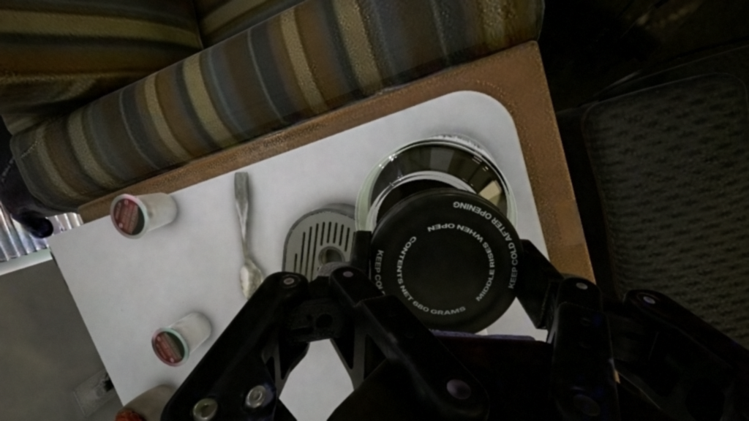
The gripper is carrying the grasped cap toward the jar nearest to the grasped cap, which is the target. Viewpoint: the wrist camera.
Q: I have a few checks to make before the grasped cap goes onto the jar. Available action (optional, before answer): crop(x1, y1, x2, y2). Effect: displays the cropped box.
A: crop(340, 110, 600, 370)
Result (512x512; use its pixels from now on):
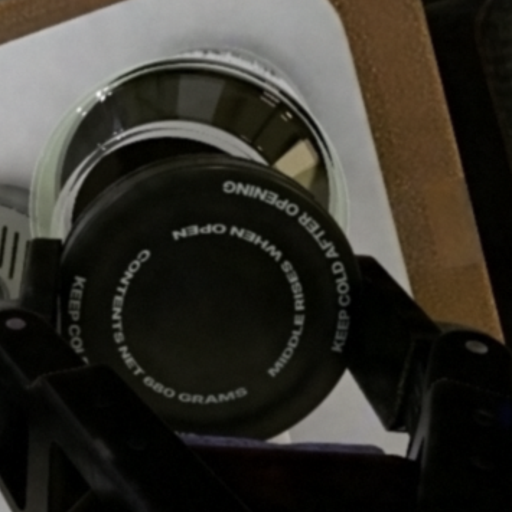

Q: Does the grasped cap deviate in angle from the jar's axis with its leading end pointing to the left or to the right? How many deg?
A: Left, 14 degrees

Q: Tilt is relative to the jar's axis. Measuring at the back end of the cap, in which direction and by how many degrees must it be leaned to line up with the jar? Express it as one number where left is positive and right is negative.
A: +14°

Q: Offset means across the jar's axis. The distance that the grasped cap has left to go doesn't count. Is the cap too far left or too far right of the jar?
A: right

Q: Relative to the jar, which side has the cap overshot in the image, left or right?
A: Right

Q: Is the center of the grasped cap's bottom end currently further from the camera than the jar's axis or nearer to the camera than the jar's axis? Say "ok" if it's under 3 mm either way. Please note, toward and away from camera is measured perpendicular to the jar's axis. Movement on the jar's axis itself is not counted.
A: Further

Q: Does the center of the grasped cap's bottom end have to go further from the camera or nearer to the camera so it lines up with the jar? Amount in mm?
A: Nearer, 5 mm

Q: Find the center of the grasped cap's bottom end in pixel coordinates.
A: [200, 300]

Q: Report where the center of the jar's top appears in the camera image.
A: [168, 250]

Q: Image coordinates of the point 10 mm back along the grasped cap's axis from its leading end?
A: [208, 317]

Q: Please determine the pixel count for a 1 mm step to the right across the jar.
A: 4.1

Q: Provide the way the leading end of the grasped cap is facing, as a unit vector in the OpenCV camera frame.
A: [0.00, -0.23, 0.97]

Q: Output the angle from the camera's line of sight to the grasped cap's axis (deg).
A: 23 degrees

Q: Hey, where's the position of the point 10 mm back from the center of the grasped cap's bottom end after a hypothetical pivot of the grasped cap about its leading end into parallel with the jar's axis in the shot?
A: [197, 317]

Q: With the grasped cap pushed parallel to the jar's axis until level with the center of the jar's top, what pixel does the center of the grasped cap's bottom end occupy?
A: [204, 280]
